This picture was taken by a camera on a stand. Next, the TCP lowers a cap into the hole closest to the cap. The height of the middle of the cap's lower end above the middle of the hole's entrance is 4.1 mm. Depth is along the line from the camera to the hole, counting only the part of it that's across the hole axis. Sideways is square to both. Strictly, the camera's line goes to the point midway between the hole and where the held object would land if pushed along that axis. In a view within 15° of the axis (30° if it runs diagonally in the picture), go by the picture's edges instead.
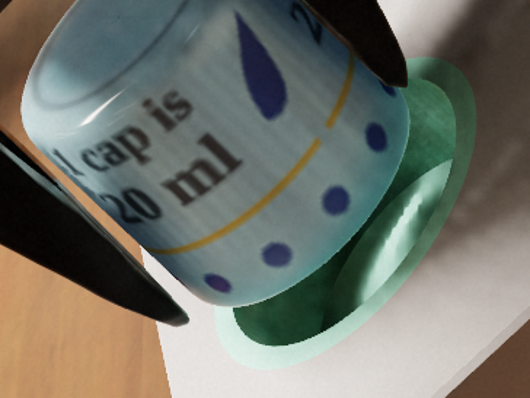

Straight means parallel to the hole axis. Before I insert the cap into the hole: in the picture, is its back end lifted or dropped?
Lifted

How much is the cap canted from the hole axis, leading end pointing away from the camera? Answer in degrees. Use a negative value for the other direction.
0.6

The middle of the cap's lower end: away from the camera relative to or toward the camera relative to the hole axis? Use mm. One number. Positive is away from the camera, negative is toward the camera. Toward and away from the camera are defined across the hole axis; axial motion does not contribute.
2.0

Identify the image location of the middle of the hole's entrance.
(338, 209)

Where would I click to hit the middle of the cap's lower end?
(300, 195)

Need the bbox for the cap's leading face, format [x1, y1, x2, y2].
[192, 83, 415, 313]

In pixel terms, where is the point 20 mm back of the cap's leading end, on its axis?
(183, 81)

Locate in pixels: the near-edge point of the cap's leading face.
(358, 240)

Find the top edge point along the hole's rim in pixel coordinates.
(433, 83)

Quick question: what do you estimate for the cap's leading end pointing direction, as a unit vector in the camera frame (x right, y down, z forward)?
[0.57, 0.53, 0.63]

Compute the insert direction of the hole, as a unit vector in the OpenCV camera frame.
[0.64, 0.45, 0.62]

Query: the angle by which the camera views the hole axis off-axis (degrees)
61.6

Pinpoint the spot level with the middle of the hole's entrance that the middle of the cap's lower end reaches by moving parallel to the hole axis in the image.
(325, 214)

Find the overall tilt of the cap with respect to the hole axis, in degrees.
6.1
